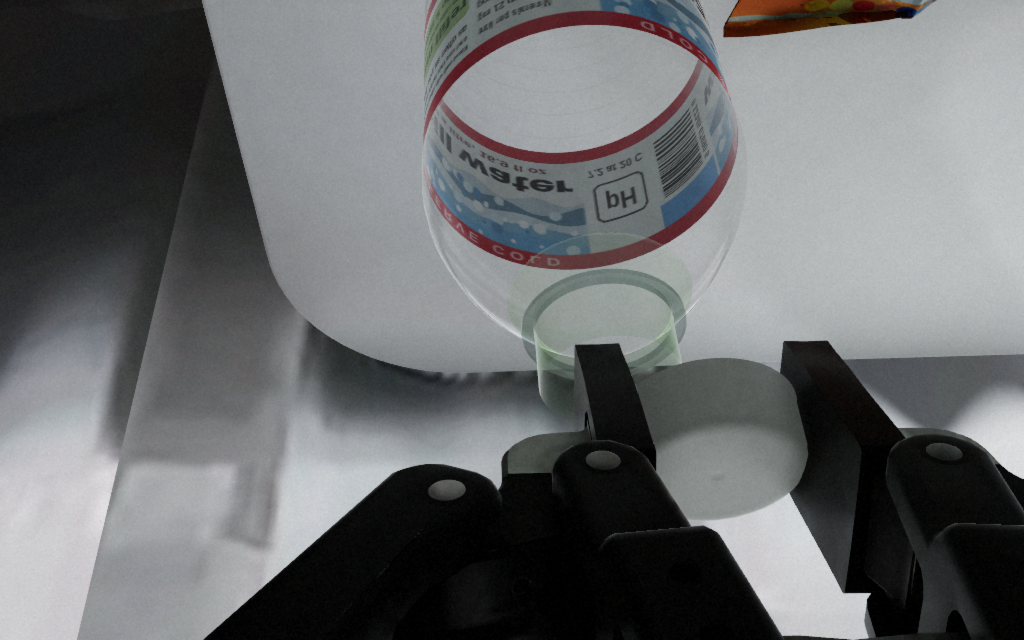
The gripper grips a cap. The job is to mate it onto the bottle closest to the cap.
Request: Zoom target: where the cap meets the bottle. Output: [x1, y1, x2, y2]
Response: [360, 20, 930, 590]
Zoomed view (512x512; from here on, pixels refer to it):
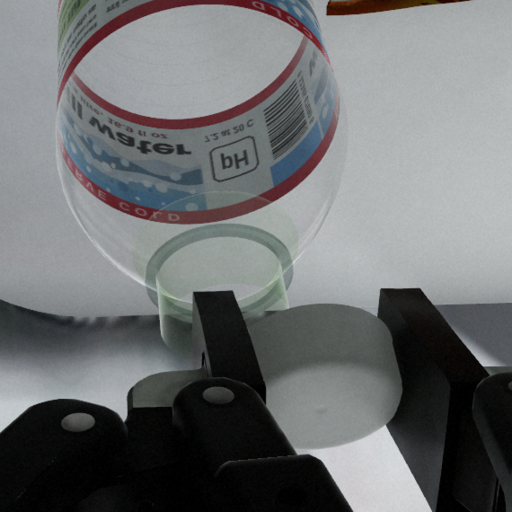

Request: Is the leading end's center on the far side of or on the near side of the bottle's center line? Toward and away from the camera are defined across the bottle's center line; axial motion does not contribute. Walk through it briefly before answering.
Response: Leading end at (310, 354), bottle at (219, 280)
Gap along the axis ≈ 22.4 mm
Pushed straight on, it lands at (291, 256)
Its miss has a component of 11.3 px to the near side
Scale that way ≈ 3.43 px/mm
Offset = 11.3 / 3.43 = 3.3 mm
Answer: Near side

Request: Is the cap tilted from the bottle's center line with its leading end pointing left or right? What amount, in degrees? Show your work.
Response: Leading end at (310, 354)
10 mm back along its center line: (320, 404)
If it were straight, that would be at (320, 404)
The difference has a component of 0.5 px left
At about 6.18 px/mm, that's 0.5 / 6.18 = 0.1 mm
Its rear end leans asin(0.1 / 10) = 1° that way, so its leading end points right
Answer: Right, 1°

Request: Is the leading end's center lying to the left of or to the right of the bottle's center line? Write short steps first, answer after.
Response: Leading end at (310, 354), bottle at (219, 280)
Gap along the axis ≈ 22.4 mm
Pushed straight on, it lands at (291, 256)
Its miss has a component of 74.8 px right
Scale that way ≈ 5.36 px/mm
Offset = 74.8 / 5.36 = 14.0 mm
Answer: Right

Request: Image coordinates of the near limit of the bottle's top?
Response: (208, 230)

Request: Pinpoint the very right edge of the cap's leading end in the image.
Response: (392, 343)

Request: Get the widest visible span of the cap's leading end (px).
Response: 163 px

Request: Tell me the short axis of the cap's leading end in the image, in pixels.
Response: 94 px

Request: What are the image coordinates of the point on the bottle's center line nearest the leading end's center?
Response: (231, 377)

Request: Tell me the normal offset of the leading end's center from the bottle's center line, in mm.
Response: 14.3 mm
